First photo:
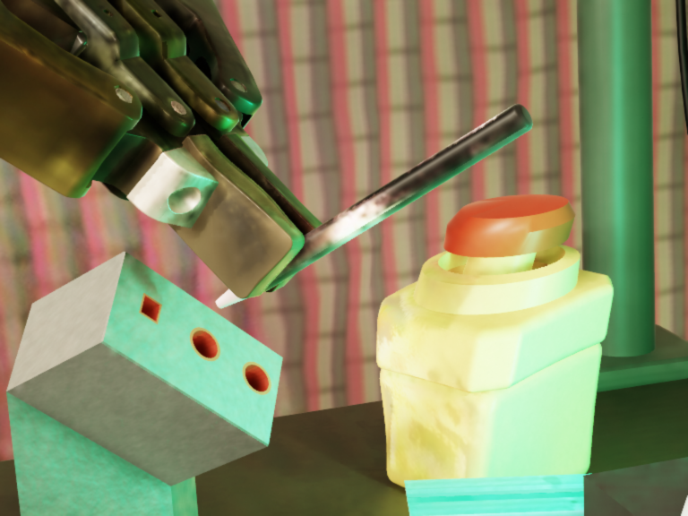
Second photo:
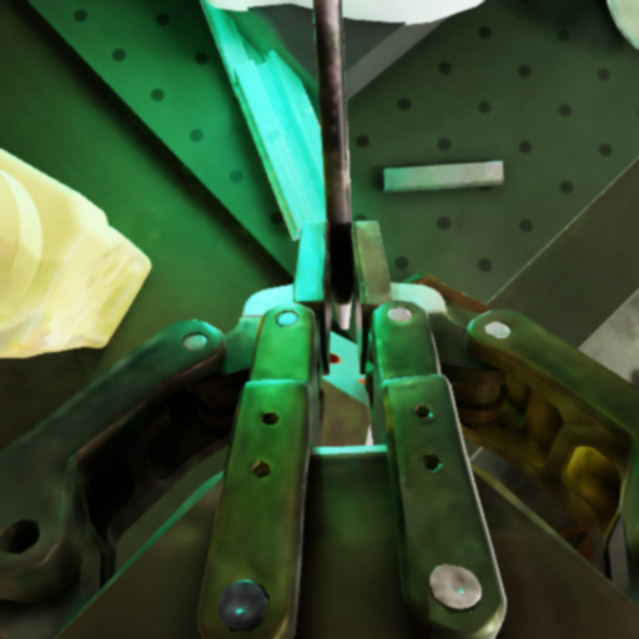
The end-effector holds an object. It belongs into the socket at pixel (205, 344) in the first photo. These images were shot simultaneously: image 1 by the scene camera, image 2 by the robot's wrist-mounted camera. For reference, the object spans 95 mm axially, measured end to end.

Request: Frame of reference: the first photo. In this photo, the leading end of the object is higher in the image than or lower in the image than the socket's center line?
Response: higher
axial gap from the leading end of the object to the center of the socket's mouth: 12.8 mm
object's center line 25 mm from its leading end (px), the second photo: (339, 245)
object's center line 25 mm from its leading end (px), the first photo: (293, 258)
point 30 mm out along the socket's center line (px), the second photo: (342, 263)
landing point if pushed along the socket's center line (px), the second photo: (337, 368)
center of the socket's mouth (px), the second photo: (327, 357)

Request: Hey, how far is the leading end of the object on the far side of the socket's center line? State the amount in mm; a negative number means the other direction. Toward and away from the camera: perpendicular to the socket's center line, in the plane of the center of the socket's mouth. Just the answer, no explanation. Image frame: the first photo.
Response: -3.0
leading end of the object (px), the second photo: (344, 328)
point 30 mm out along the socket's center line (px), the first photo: (285, 305)
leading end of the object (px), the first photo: (218, 304)

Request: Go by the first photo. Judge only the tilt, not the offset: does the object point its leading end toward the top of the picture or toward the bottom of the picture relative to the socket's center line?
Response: down

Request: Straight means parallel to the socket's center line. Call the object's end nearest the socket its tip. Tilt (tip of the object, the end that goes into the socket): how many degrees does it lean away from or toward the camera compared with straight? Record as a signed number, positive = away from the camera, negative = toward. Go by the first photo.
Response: -11.9°
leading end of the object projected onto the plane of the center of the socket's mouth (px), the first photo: (185, 321)

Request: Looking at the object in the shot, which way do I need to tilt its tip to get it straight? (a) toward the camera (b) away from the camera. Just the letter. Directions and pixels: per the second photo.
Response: a

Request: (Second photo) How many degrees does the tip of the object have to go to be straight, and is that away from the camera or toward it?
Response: 5.3°, toward the camera
